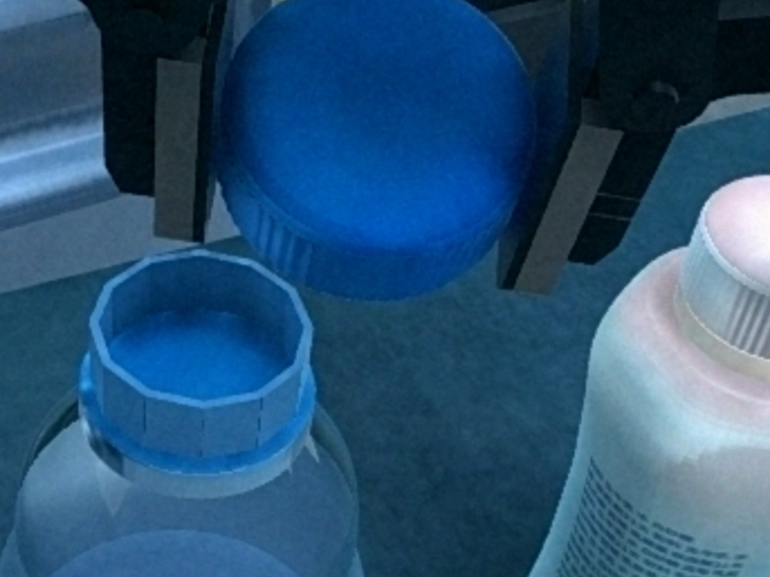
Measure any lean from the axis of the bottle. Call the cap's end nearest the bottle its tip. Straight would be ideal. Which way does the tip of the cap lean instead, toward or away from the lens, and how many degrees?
Away from the lens, 24°
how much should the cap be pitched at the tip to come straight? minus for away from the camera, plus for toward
+24°
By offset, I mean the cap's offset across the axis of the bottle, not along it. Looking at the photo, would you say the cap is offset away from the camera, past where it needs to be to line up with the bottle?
No
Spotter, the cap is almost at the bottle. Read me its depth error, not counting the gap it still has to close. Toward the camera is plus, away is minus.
+8.5 mm
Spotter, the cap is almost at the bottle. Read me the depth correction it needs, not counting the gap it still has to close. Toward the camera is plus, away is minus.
-8.5 mm
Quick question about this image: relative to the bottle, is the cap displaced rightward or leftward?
It's displaced rightward.
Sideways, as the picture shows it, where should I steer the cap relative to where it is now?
Further left
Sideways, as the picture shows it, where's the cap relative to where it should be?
Too far right
